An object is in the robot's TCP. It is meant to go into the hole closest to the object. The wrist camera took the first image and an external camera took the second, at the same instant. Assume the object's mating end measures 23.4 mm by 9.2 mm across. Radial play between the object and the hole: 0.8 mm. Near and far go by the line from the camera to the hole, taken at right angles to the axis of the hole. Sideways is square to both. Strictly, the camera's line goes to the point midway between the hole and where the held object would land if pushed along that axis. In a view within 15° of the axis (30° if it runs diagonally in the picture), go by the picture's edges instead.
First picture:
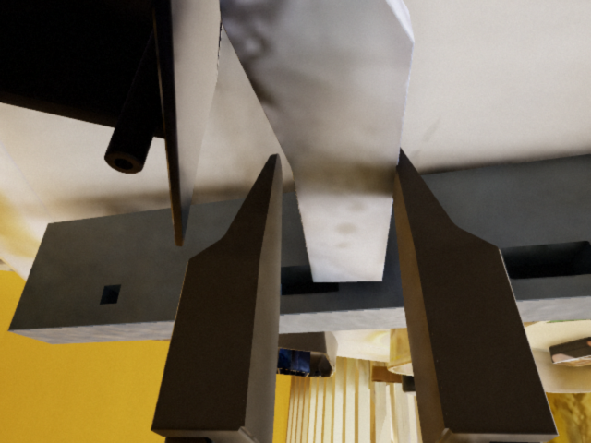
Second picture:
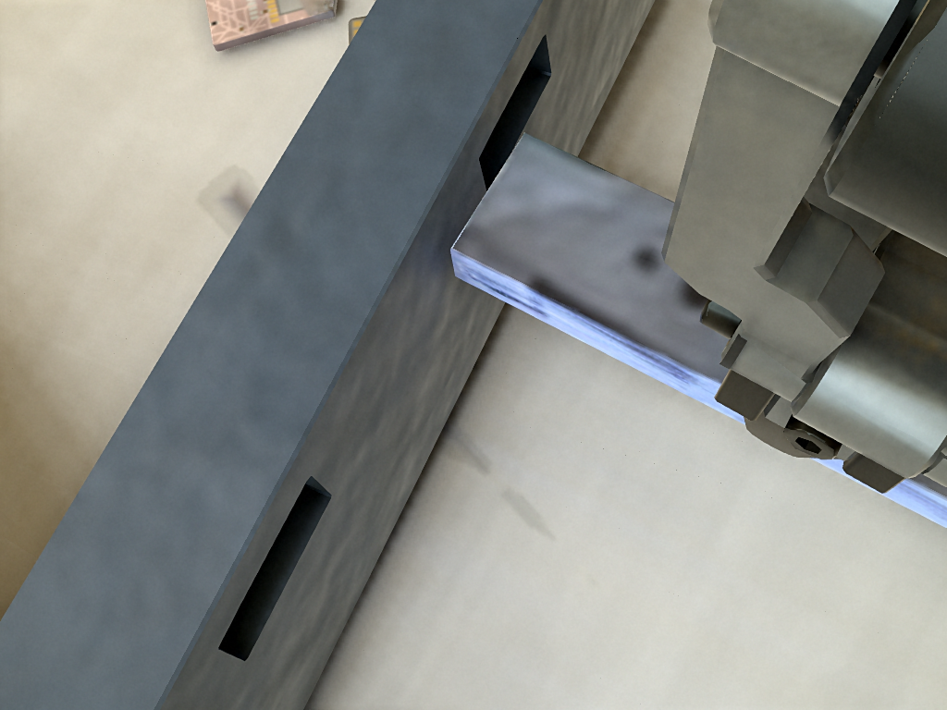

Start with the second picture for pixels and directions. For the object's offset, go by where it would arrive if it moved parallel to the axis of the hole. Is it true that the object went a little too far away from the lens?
No
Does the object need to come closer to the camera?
No.
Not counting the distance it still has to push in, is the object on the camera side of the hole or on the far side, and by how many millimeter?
On the camera side, 7 mm.
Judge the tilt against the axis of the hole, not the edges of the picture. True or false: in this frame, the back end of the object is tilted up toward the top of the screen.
False
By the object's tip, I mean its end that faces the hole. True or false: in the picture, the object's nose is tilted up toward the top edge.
True
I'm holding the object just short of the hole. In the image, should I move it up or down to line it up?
up
